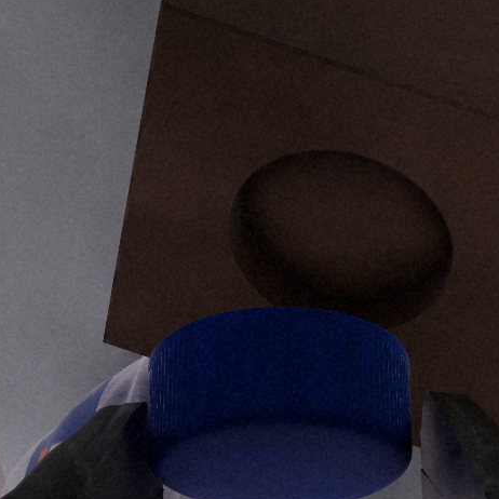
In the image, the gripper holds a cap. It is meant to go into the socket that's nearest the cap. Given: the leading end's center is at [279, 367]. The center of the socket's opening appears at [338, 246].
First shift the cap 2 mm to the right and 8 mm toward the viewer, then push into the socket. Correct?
Not yet. That move goes the wrong way. Tilt the cap's back end 17.6° to the left and 17.4° toward the viewer, pivoting on its leading end. Move the cap 2 mm to the right and 8 mm away from the viewer. Then guide it straight in.
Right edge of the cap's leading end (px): [405, 373]
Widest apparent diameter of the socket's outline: 229 px
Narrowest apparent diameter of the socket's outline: 176 px
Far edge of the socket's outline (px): [311, 325]
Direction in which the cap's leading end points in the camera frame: [-0.03, -0.87, 0.49]
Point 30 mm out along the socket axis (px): [290, 392]
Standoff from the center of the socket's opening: 34 mm
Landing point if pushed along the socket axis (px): [338, 198]
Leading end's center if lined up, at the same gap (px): [282, 417]
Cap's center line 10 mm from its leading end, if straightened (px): [258, 428]
